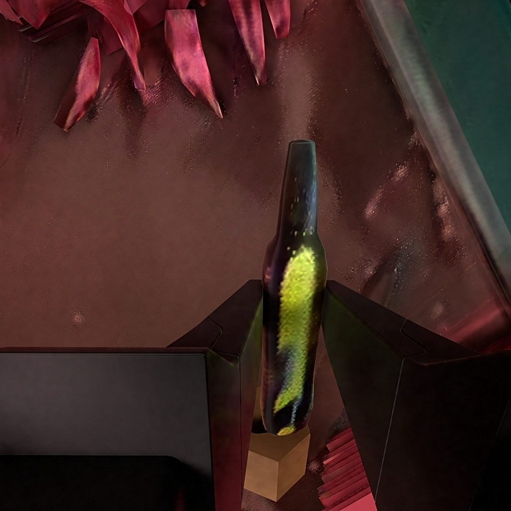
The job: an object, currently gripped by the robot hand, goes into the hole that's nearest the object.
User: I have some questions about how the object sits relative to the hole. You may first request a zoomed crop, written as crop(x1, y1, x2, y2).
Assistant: crop(100, 180, 410, 490)
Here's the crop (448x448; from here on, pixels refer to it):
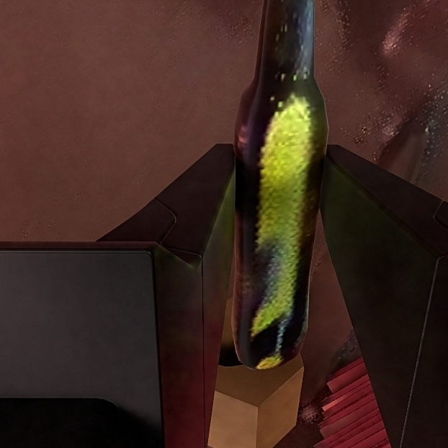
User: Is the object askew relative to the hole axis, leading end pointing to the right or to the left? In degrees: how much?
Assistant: 0°
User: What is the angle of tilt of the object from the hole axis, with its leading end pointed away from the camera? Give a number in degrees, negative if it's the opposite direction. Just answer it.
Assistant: -4
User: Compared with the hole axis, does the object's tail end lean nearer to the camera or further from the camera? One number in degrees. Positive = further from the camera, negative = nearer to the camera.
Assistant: 4
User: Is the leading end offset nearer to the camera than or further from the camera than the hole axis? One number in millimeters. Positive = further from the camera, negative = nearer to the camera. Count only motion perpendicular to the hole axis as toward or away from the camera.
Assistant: -13.9
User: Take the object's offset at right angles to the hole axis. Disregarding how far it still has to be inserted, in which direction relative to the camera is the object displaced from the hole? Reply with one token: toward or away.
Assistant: toward
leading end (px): (266, 361)
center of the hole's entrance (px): (244, 345)
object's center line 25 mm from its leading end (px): (270, 299)
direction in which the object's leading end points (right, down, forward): [0.00, 0.87, 0.50]
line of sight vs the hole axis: 31°
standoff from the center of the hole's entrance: 16.8 mm
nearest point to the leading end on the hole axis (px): (245, 313)
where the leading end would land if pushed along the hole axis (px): (264, 392)
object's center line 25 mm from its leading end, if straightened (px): (270, 305)
